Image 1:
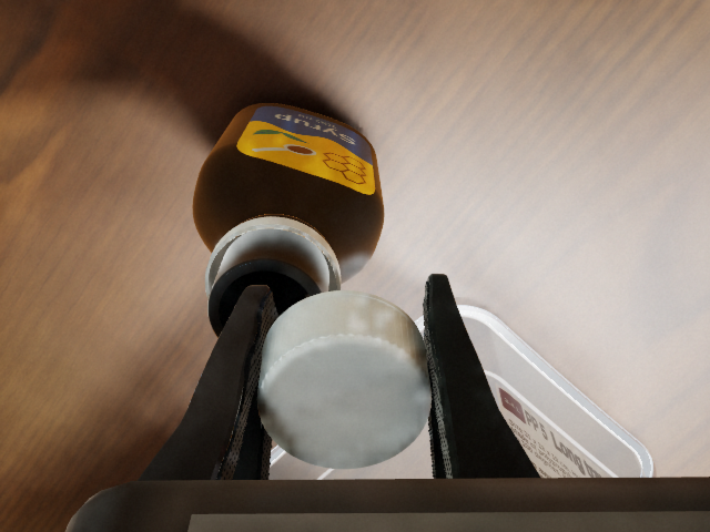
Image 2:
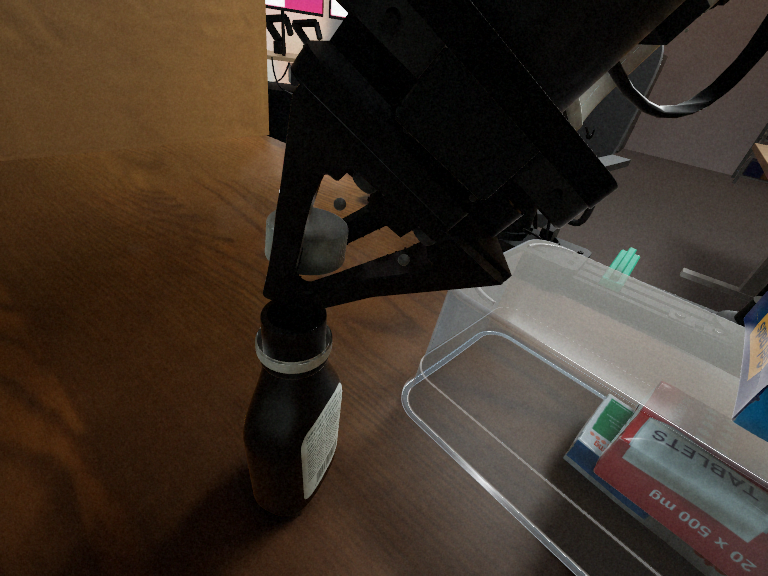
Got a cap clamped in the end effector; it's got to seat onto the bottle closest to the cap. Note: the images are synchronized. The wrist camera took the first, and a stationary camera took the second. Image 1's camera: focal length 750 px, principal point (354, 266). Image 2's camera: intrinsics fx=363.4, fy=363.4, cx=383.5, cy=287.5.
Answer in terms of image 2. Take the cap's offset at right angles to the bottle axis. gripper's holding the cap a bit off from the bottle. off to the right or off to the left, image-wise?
to the right
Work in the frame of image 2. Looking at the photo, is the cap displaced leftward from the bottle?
No
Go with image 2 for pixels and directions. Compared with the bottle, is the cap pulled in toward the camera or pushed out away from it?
Pushed out
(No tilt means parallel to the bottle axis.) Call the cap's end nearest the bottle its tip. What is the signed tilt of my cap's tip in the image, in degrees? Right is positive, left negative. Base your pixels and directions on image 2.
-4°
